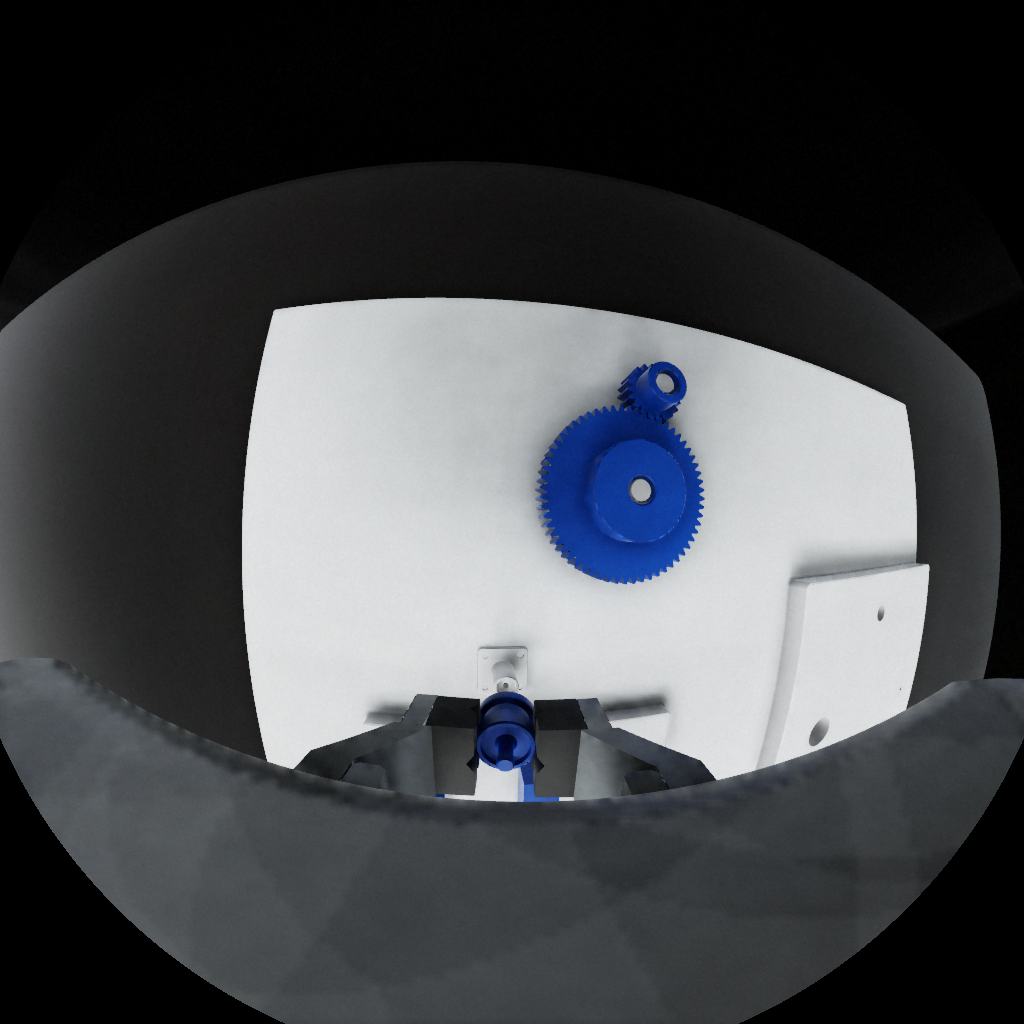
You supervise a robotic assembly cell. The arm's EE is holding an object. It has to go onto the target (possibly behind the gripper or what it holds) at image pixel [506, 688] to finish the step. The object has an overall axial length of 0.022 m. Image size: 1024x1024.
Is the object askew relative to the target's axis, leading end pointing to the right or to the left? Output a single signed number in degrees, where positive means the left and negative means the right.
-6
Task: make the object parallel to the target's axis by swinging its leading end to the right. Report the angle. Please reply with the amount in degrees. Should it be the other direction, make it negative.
-6
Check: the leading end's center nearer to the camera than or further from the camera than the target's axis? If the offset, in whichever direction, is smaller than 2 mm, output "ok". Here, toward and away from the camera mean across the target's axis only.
Nearer
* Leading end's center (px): (506, 715)
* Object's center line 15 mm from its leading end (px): (505, 747)
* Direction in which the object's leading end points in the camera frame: [0.00, 0.03, 1.00]
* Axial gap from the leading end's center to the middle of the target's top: 26.4 mm
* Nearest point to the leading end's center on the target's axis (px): (515, 727)
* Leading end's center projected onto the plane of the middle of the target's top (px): (499, 677)
